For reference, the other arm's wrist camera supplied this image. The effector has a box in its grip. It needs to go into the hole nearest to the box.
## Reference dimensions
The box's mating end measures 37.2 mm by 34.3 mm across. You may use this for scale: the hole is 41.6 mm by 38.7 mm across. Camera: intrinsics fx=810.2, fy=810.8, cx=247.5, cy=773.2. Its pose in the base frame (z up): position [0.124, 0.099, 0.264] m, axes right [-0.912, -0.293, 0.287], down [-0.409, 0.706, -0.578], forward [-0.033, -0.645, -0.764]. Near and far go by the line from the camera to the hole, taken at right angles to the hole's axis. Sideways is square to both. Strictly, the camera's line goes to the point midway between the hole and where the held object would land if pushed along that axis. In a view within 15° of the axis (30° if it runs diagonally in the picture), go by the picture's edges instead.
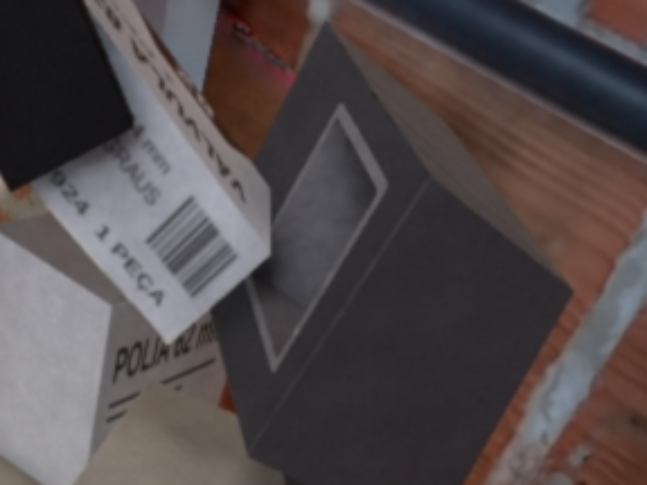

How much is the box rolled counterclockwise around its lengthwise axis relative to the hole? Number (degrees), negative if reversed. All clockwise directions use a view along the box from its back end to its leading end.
-6
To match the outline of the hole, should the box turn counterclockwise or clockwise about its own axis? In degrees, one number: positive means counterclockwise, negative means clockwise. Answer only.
+6
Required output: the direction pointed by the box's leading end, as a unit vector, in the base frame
[-0.77, -0.29, -0.56]
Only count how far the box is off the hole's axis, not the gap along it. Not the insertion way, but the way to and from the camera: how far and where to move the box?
24.6 mm closer to the camera
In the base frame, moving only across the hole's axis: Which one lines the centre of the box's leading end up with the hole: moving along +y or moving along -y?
+y
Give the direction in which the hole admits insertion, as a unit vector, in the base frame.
[-0.85, -0.45, -0.27]
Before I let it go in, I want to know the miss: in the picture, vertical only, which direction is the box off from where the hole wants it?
Down
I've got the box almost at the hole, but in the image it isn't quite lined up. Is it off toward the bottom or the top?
bottom
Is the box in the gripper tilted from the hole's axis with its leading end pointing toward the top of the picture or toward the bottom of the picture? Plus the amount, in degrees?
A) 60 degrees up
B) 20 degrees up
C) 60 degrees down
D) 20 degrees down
D
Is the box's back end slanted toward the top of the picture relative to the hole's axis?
yes
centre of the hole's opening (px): (306,238)
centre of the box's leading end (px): (219,268)
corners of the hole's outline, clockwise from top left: (336,116), (381,193), (276,358), (248,273)
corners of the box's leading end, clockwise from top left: (175,277), (271,189), (273,256), (167,347)
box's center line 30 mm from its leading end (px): (136,161)
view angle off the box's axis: 73 degrees
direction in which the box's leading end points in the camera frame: [0.63, 0.44, 0.65]
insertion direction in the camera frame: [0.83, 0.19, 0.52]
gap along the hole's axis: 7.9 mm
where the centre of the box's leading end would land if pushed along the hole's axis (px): (245,283)
